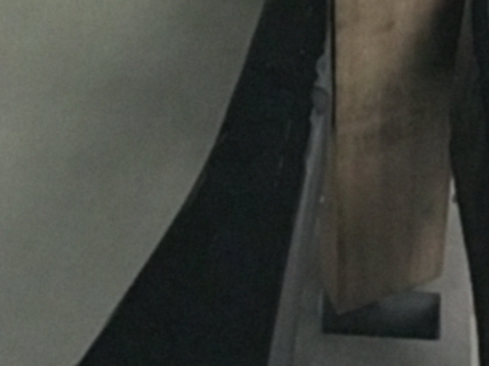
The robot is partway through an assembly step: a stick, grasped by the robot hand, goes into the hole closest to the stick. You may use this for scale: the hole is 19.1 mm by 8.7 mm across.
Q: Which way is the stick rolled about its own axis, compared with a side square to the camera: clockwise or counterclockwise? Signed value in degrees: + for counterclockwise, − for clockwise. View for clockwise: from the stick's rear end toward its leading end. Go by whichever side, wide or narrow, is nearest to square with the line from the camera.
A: 25.6
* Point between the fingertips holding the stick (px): (397, 20)
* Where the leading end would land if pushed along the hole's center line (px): (380, 303)

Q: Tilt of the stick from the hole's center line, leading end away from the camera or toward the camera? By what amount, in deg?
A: Away, 1.4°

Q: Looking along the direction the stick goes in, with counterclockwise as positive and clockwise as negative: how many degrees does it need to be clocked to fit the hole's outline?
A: -27.1°

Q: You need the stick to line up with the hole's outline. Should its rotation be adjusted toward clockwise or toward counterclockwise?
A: It should be adjusted toward clockwise.

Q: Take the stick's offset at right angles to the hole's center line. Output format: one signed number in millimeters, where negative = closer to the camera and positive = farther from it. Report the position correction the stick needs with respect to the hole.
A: -1.6
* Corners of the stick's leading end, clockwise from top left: (319, 279), (423, 241), (443, 277), (337, 317)
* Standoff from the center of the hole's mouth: 6.4 mm
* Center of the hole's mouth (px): (379, 312)
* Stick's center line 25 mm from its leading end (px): (385, 169)
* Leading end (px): (381, 278)

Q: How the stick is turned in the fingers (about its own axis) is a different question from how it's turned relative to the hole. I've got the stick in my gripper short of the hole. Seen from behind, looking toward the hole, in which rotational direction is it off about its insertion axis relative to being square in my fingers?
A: Counter-clockwise

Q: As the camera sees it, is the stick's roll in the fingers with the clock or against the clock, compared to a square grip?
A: against the clock
